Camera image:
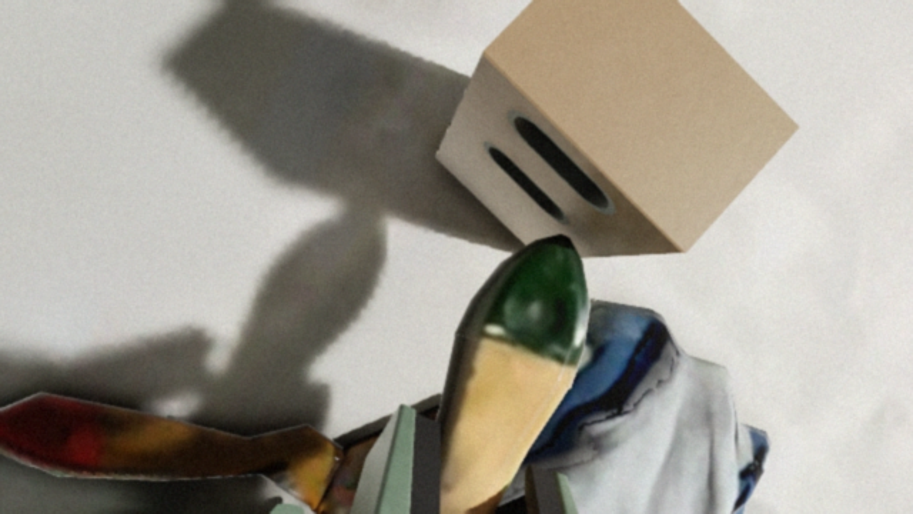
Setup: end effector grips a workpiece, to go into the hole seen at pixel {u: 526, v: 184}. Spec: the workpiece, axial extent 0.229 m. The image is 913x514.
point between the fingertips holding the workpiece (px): x=467, y=472
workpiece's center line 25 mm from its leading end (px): x=533, y=311
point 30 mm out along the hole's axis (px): x=457, y=256
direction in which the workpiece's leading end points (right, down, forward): [0.41, -0.89, 0.22]
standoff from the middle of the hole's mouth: 2.6 mm
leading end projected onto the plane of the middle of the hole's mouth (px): x=569, y=231

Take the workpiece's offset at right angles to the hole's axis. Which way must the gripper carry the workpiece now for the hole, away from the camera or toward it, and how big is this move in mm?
Toward the camera, 5.9 mm.

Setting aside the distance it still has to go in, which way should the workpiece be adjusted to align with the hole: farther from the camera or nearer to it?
Nearer

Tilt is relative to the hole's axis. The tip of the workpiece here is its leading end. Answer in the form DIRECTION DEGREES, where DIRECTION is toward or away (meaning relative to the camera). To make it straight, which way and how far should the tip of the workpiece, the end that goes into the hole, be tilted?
toward 7

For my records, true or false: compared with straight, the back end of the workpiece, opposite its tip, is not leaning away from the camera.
True

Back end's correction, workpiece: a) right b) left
b

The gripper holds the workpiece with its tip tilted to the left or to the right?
The tip is tilted to the left.
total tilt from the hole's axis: 20°
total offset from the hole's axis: 20.2 mm
